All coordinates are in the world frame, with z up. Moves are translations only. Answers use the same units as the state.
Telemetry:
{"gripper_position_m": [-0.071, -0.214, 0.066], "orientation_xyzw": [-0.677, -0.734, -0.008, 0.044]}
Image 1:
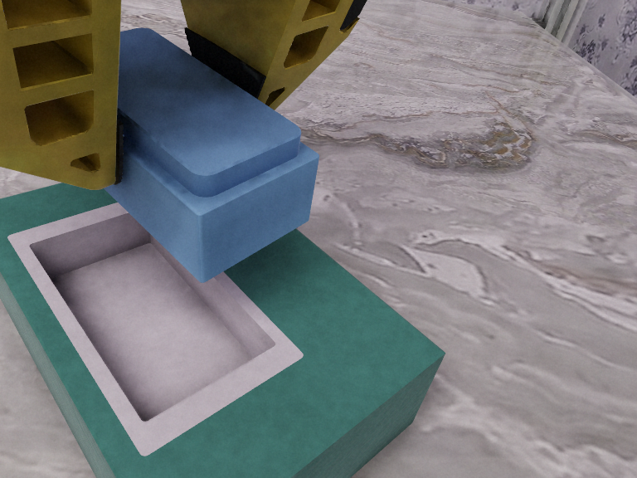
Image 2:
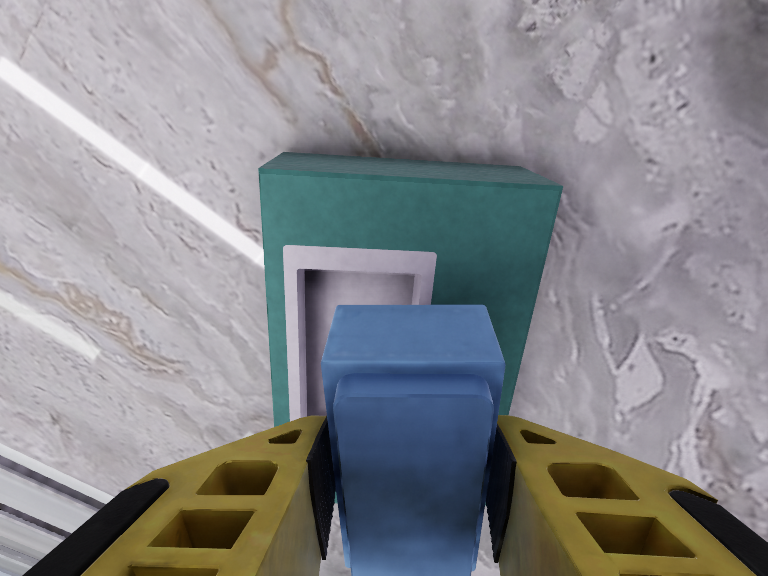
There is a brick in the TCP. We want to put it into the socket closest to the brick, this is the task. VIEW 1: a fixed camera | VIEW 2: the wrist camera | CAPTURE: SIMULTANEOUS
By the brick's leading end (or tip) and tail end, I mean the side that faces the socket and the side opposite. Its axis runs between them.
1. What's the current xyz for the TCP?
[-0.071, -0.214, 0.066]
